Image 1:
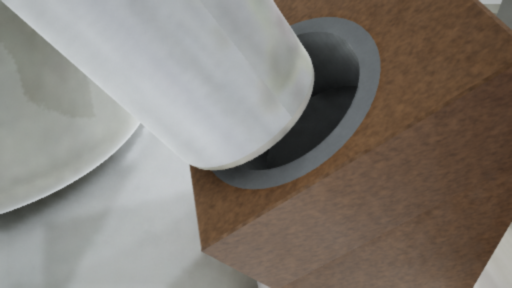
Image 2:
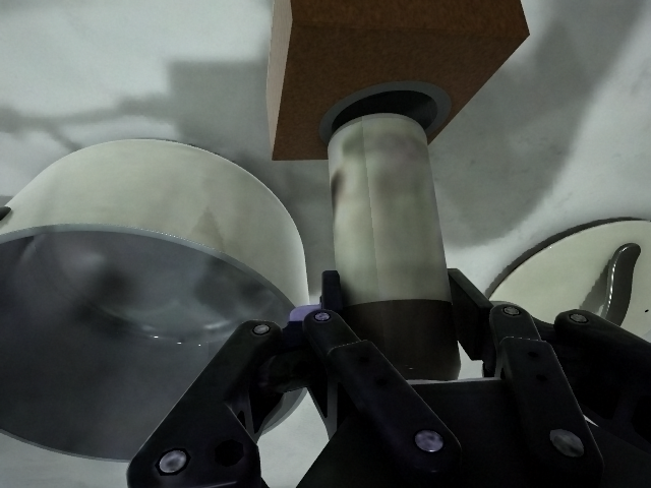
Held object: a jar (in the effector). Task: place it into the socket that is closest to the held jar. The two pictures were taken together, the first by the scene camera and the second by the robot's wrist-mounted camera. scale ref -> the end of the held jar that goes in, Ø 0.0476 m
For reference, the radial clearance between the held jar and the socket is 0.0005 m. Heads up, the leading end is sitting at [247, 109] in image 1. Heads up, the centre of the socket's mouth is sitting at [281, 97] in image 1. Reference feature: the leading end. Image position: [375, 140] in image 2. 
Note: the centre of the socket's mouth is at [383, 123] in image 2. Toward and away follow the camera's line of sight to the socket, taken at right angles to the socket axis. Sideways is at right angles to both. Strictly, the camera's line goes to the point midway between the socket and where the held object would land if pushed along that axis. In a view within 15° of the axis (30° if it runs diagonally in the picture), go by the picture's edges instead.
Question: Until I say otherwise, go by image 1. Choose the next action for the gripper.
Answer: Tilt the jar's tail end 5° down in the image and 4° towards the camera, pivoting on its leading end. Shift the jar 9.8 mm up in the image and 3.8 mm towards the camera. Then guide it straight in.
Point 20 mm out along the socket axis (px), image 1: [241, 54]
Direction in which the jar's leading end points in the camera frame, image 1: [0.53, 0.59, 0.61]
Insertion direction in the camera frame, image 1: [0.57, 0.49, 0.66]
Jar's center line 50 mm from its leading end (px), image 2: [383, 239]
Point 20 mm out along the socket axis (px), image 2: [390, 163]
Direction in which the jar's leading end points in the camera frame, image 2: [-0.03, -0.95, 0.30]
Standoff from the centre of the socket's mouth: 3.0 mm
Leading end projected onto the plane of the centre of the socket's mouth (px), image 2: [374, 135]
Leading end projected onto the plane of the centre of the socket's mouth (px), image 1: [252, 114]
